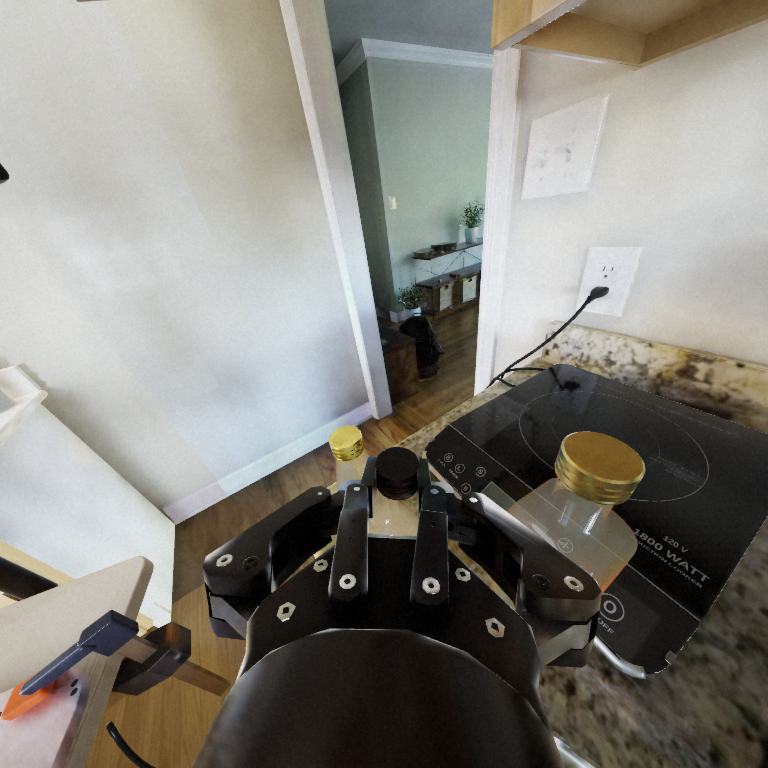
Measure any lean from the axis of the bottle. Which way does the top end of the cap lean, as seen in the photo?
Right
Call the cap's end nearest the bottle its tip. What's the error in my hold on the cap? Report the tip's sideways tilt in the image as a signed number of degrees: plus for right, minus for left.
-6°
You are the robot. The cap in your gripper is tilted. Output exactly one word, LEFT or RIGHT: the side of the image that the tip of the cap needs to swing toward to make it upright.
RIGHT
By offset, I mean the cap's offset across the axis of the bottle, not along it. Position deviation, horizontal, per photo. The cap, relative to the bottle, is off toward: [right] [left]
Right
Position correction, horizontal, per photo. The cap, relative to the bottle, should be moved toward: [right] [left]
Left
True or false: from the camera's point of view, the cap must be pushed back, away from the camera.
True
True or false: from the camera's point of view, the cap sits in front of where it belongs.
True
